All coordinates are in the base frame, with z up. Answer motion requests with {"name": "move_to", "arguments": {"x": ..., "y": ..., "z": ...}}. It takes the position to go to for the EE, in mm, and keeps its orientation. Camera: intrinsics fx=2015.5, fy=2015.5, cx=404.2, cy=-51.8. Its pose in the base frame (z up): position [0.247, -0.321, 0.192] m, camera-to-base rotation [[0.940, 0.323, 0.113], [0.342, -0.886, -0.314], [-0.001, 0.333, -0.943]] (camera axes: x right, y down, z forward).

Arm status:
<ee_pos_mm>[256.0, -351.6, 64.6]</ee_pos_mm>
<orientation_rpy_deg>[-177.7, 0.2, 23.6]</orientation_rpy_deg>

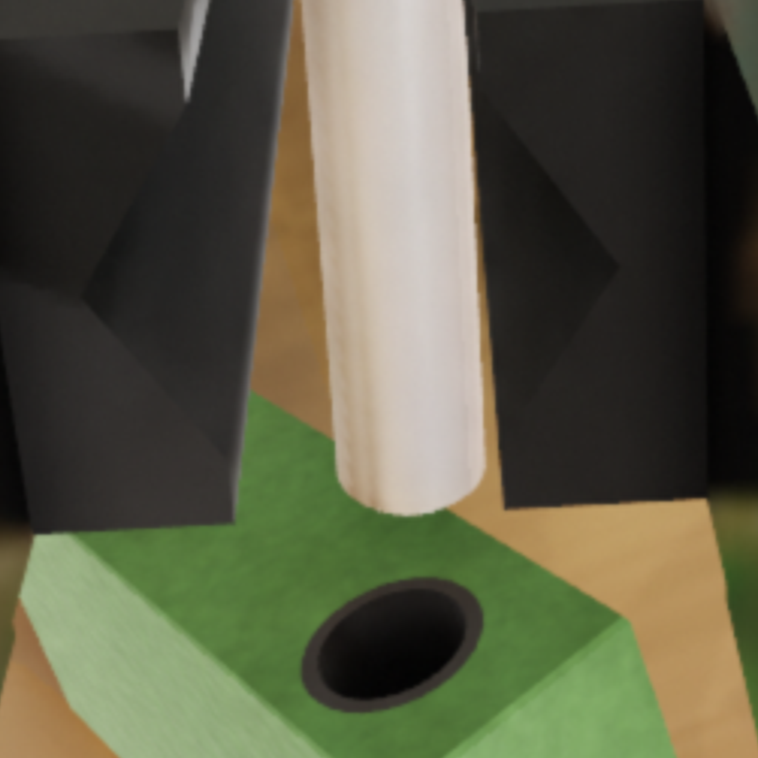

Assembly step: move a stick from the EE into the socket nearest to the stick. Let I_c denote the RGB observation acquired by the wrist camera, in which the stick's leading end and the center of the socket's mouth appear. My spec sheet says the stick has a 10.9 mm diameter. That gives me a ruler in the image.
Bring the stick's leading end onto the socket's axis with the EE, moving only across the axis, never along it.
{"name": "move_to", "arguments": {"x": 251.8, "y": -354.9, "z": 67.7}}

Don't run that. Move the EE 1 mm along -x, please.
{"name": "move_to", "arguments": {"x": 255.0, "y": -351.6, "z": 64.6}}
